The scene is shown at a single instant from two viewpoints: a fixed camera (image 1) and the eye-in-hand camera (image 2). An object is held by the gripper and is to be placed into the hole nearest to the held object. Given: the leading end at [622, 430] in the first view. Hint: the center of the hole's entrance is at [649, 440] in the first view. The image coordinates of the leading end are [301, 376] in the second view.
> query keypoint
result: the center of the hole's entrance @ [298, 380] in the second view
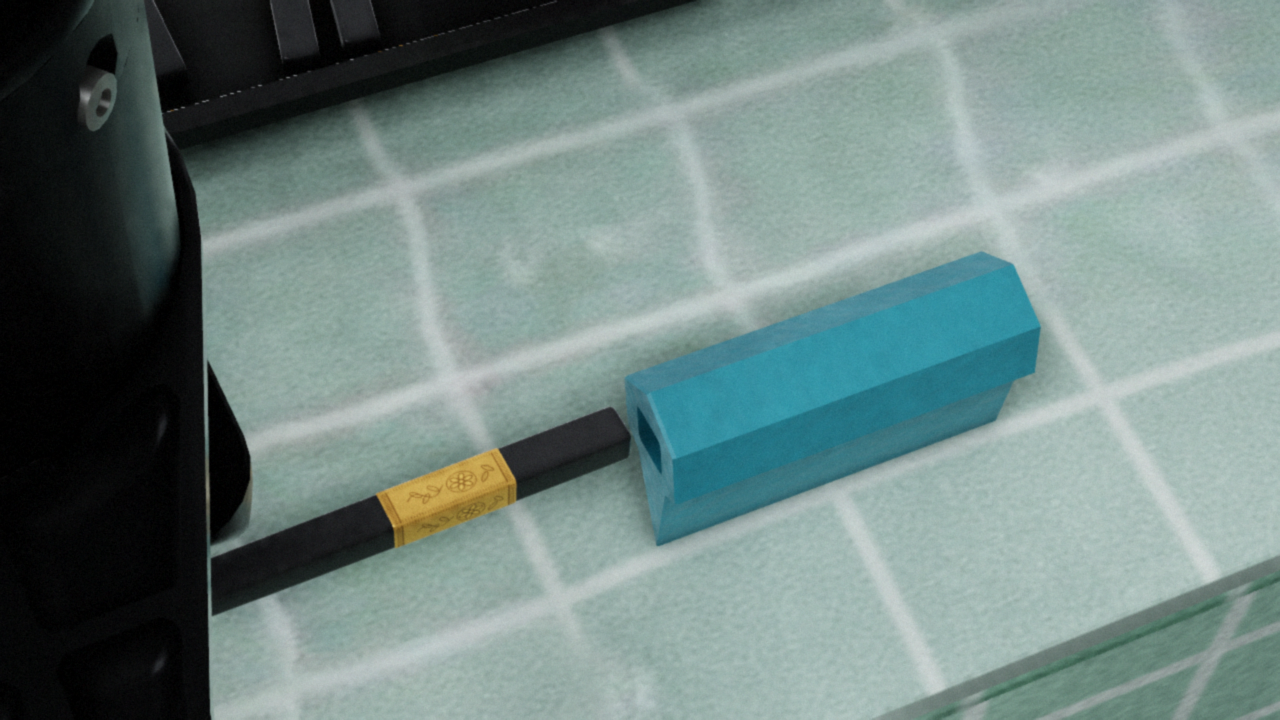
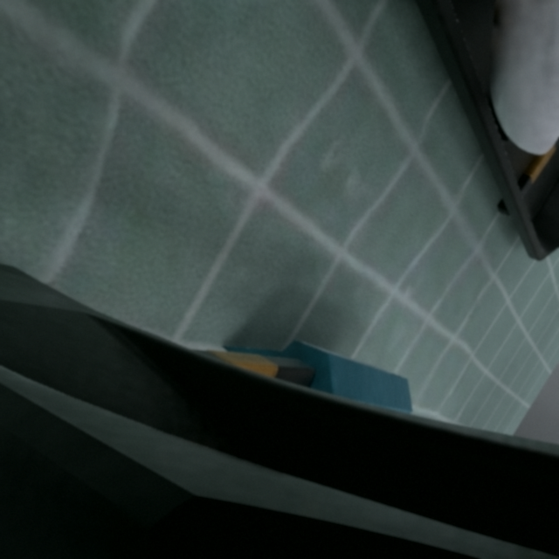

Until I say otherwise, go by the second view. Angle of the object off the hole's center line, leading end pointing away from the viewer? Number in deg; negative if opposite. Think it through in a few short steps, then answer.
If it were straight, the object would be seen about 28° from end-on
It's seen about 26° from end-on
Its rear end leans 28 - 26 = 2° toward the viewer, so its leading end points away from the viewer
Answer: +2
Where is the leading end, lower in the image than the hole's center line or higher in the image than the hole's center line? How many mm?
1.0 mm higher
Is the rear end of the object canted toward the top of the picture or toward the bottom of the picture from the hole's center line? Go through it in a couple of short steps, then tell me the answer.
Leading end at [301, 376]
10 mm back along its center line: [280, 375]
If it were straight, that would be at [279, 371]
The difference has a component of 3.8 px toward the bottom of the picture
At about 4.79 px/mm, that's 3.8 / 4.79 = 0.8 mm
Its rear end leans asin(0.8 / 10) = 5° that way, so its leading end points toward the top of the picture
Answer: down
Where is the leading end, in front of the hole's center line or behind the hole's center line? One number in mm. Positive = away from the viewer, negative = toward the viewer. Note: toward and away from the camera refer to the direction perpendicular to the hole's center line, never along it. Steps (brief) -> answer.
The second view: leading end at [301, 376], hole at [298, 380]
The first view: leading end at [622, 430], hole at [649, 440]
Let g be the gap along the axis, d the offset away from the second view's camera, and s the offset downward in the second view
s ≈ -1.0 mm
In the second view it looks -0.6 mm out along the axis: 0.48 g + 0.88 d + 0.01 s = -0.6
In the first view it looks 3.1 mm out along the axis: 0.97 g + 0.15 d - 0.17 s = 3.1
Solving: g = 3.4 mm, d = -2.5 mm
Answer: -2.5
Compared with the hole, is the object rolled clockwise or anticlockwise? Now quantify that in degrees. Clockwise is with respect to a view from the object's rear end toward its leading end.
6 deg clockwise
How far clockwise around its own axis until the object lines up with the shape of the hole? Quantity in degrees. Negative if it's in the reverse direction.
-6
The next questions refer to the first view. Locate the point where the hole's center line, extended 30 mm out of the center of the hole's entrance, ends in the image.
[449, 512]
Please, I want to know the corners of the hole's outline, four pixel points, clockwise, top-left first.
[636, 403], [660, 443], [662, 477], [639, 437]
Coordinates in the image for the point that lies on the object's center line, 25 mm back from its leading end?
[459, 493]
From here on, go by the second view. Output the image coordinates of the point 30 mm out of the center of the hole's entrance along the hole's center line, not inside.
[224, 364]
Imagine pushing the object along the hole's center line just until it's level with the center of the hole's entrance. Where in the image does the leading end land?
[308, 378]
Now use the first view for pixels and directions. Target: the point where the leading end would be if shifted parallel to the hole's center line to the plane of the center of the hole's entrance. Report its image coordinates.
[644, 423]
